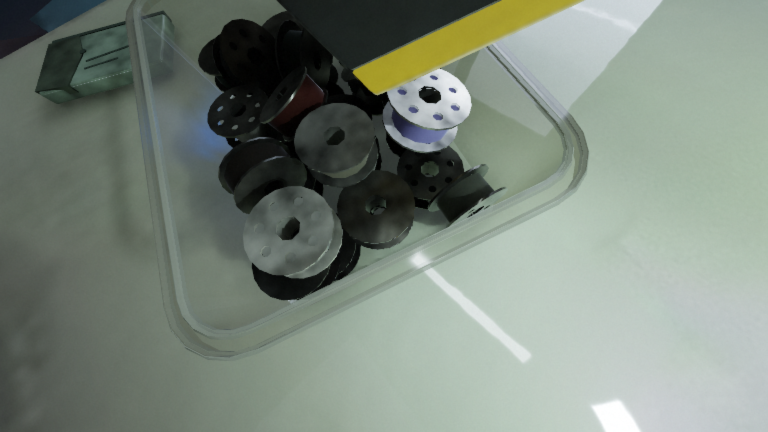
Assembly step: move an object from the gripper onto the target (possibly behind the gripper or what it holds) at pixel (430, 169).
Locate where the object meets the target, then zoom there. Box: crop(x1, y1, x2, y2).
crop(330, 40, 500, 210)
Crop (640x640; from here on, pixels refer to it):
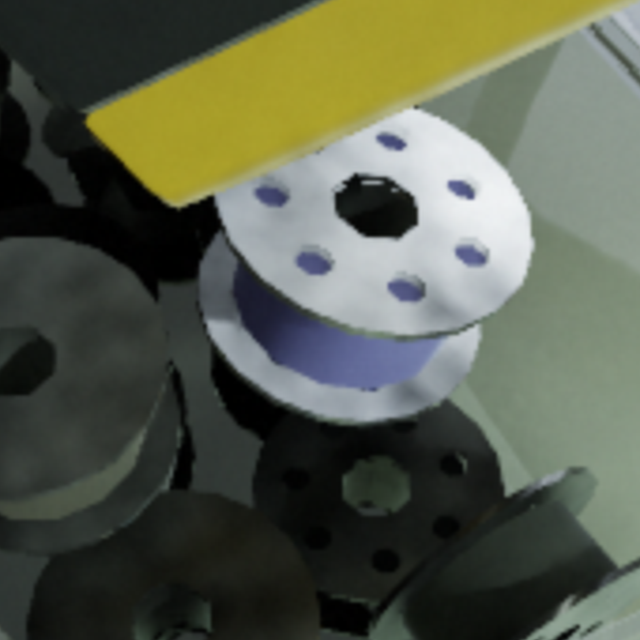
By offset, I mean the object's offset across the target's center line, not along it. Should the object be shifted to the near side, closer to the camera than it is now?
Yes
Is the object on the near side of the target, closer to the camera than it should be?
No
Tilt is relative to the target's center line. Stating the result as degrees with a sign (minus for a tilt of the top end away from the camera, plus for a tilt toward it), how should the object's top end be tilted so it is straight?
+6°
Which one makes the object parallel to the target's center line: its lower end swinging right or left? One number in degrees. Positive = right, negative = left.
12
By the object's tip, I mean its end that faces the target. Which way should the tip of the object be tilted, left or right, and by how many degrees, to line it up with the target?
Right, 12 degrees
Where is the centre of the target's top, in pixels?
(376, 485)
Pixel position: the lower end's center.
(338, 307)
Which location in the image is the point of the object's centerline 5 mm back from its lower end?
(358, 253)
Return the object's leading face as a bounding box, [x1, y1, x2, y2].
[197, 203, 475, 424]
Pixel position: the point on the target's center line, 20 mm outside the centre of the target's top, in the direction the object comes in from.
(407, 327)
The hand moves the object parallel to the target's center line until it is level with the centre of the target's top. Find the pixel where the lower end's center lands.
(329, 415)
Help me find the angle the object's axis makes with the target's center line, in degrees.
13
